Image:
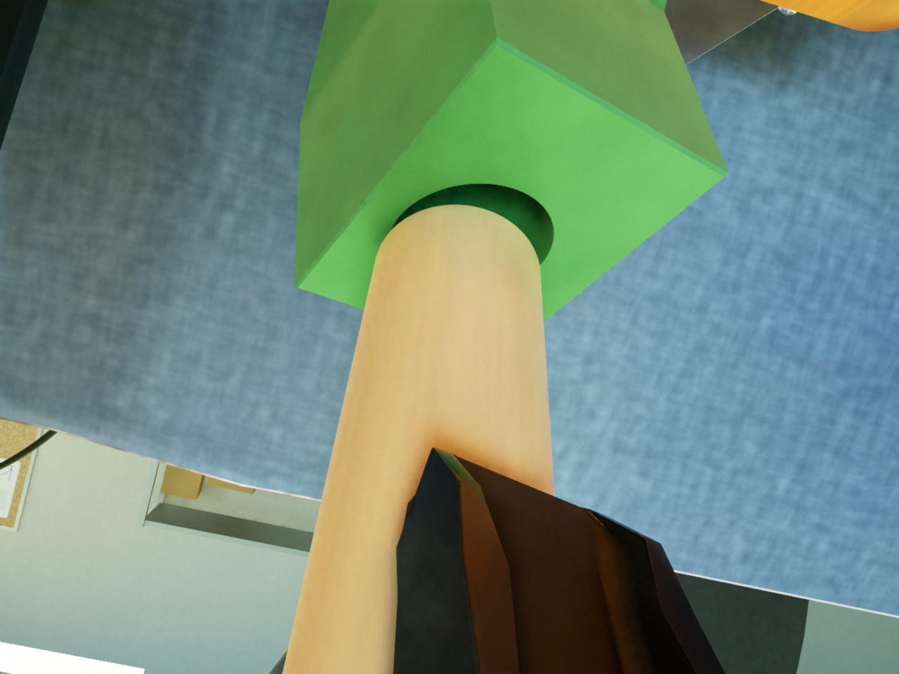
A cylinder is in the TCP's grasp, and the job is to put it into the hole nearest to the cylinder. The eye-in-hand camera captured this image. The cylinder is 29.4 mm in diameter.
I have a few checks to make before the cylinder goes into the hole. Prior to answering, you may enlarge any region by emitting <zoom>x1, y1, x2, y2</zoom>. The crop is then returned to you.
<zoom>110, 80, 610, 580</zoom>
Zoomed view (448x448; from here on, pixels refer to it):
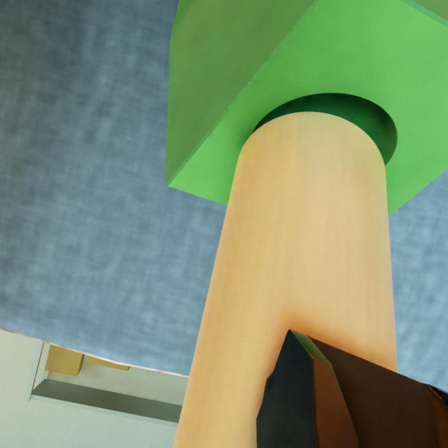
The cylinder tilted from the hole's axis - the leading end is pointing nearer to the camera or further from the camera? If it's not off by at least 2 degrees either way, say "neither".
Further
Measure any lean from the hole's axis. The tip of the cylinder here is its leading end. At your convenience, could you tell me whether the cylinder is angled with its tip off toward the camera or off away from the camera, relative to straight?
Away
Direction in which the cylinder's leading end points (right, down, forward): [0.05, -0.63, 0.78]
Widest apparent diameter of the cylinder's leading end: 149 px
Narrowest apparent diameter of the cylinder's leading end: 122 px
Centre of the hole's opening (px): (323, 147)
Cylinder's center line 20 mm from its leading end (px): (305, 241)
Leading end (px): (310, 176)
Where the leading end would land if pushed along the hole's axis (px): (307, 149)
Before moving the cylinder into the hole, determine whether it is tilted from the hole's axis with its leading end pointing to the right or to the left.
Right
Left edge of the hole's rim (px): (249, 156)
